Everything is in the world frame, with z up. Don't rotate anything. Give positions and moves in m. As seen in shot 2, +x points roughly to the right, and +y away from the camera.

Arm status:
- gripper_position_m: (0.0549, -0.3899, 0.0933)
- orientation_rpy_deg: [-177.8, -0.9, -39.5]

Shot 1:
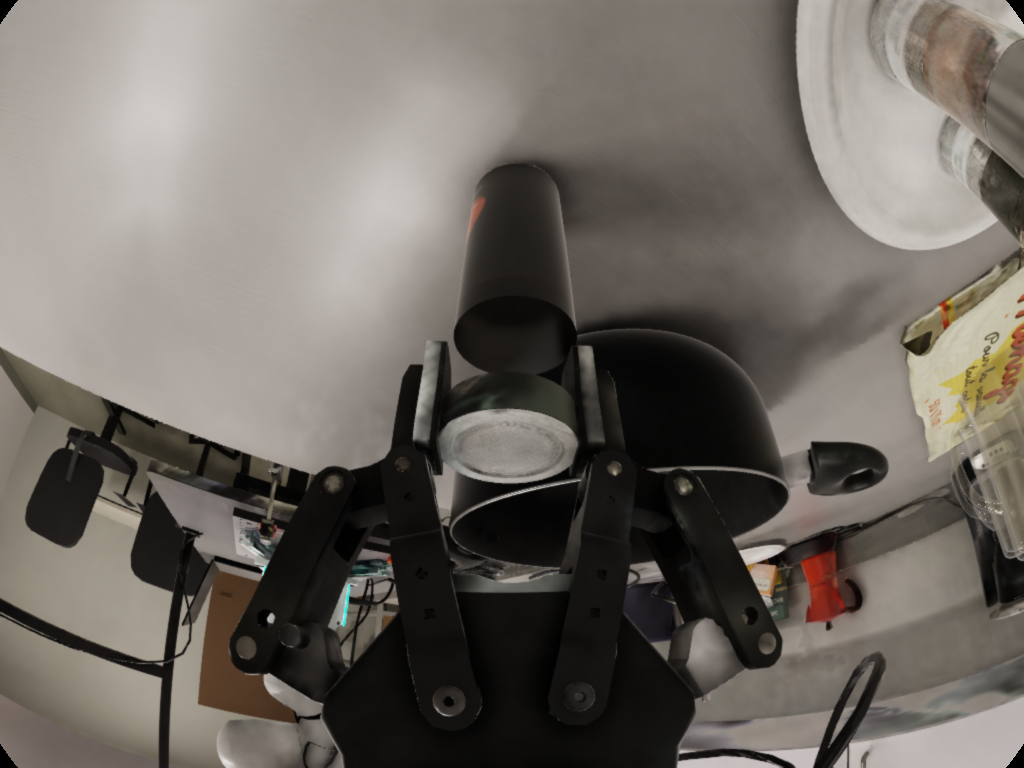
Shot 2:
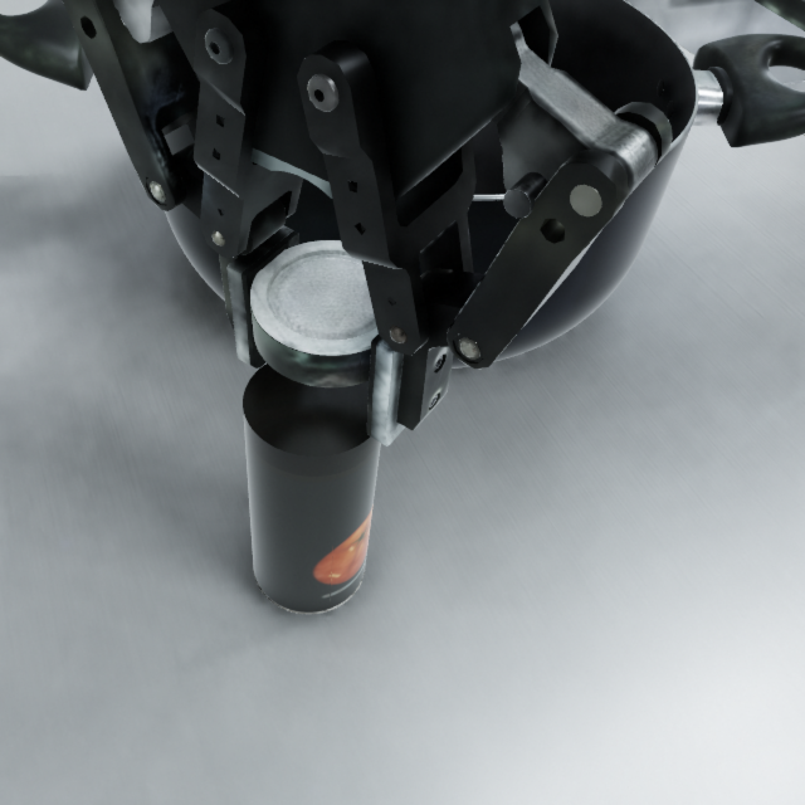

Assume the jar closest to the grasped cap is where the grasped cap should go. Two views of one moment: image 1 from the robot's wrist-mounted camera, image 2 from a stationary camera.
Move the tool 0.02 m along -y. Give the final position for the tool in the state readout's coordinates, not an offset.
(0.0549, -0.4099, 0.0933)
